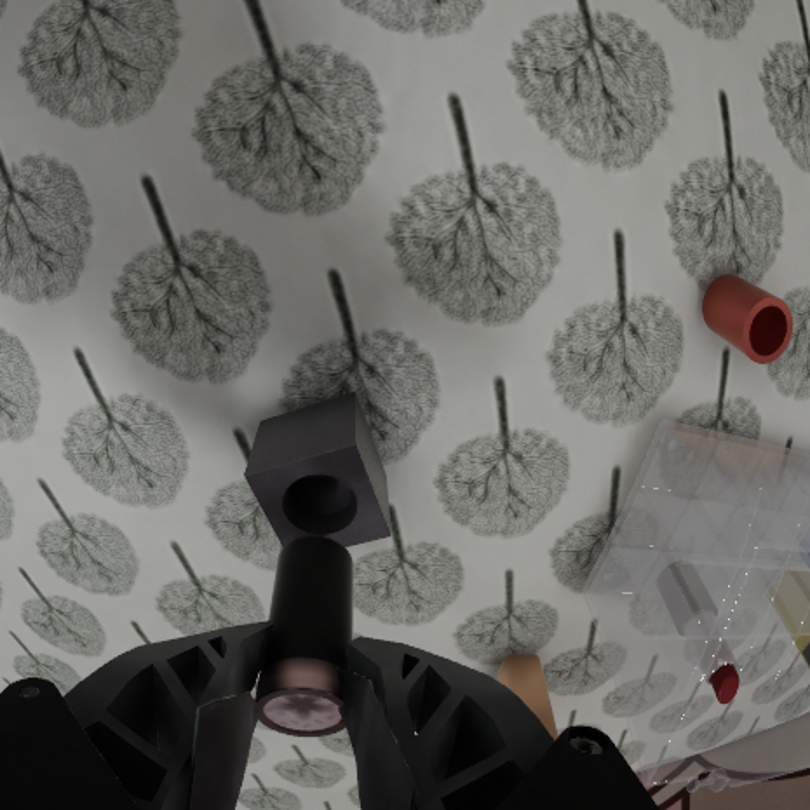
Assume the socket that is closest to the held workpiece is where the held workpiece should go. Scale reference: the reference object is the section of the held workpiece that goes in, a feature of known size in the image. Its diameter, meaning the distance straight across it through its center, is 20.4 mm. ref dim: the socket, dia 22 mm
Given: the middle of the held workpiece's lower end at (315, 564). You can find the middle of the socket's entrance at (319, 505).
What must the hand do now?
Shift the held workpiece 4.6 mm toward the viewer. Then guide it straight in.
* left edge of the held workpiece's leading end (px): (277, 561)
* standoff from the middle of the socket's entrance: 19.9 mm
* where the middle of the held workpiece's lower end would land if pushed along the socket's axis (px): (319, 518)
